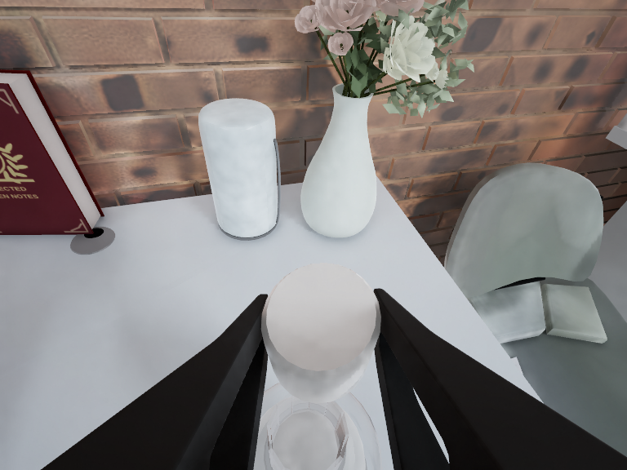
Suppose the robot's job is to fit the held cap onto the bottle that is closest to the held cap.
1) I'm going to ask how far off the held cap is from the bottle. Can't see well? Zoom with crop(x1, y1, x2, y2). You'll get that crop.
crop(100, 150, 420, 470)
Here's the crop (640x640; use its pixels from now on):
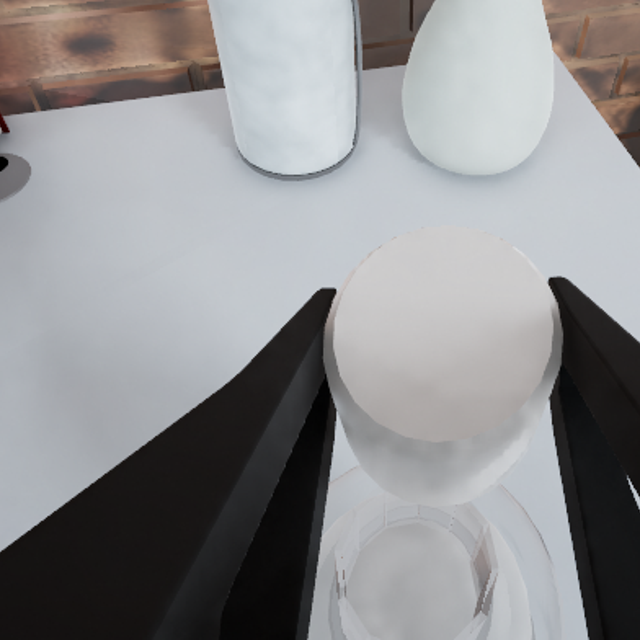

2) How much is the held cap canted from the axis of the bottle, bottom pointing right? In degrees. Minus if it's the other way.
+2.5

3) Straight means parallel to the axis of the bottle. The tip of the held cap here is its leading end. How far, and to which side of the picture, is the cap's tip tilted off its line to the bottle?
2.5° to the right

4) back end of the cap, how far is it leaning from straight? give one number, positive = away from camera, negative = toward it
-8.8°

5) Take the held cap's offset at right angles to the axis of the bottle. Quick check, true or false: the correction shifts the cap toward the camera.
True

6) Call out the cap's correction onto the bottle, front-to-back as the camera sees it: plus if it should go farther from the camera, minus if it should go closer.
-18.6 mm
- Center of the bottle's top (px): (416, 559)
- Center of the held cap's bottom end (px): (441, 392)
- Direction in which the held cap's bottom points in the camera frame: [0.01, 0.61, 0.79]
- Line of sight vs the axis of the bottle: 15.1°
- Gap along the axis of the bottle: 32.8 mm
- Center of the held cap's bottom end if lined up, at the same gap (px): (425, 499)
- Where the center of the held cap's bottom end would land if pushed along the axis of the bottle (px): (430, 464)
